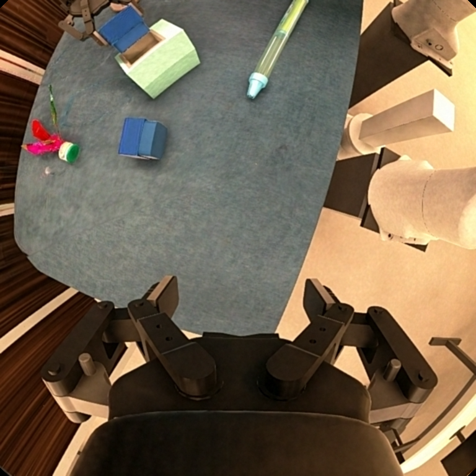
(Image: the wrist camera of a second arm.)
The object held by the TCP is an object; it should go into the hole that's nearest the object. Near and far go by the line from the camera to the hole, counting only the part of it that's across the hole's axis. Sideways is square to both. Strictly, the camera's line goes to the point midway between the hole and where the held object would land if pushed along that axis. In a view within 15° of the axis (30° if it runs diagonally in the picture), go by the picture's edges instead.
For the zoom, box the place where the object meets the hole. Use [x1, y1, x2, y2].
[70, 0, 170, 100]
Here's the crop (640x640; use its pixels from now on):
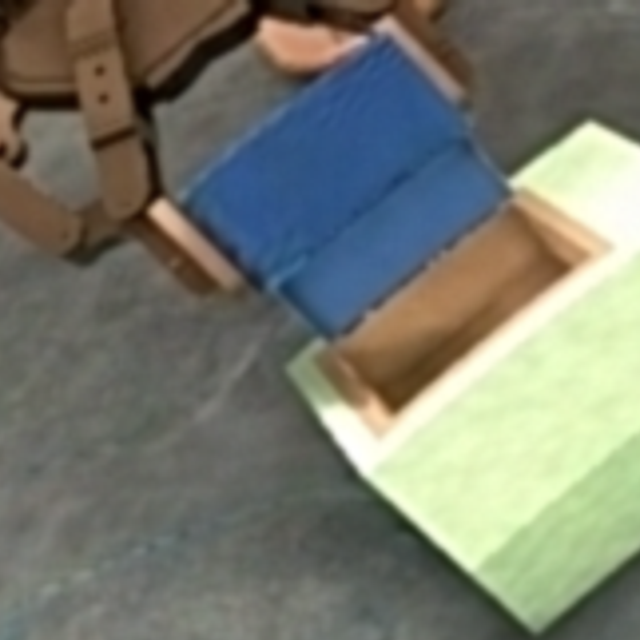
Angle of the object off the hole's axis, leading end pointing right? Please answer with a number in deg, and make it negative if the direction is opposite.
0
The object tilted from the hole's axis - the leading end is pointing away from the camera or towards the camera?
Towards
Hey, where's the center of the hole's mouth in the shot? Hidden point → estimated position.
(452, 302)
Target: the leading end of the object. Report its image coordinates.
(416, 268)
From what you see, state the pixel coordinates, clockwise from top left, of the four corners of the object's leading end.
(326, 339), (494, 203), (521, 191), (329, 346)
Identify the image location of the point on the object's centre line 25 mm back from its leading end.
(359, 207)
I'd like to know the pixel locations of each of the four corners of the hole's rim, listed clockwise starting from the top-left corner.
(329, 350), (511, 200), (593, 255), (389, 421)
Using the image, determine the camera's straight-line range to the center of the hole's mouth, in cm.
44.6 cm
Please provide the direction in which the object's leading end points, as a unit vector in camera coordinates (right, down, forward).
[0.44, 0.36, 0.82]
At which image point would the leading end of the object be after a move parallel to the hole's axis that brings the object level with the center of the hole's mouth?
(446, 301)
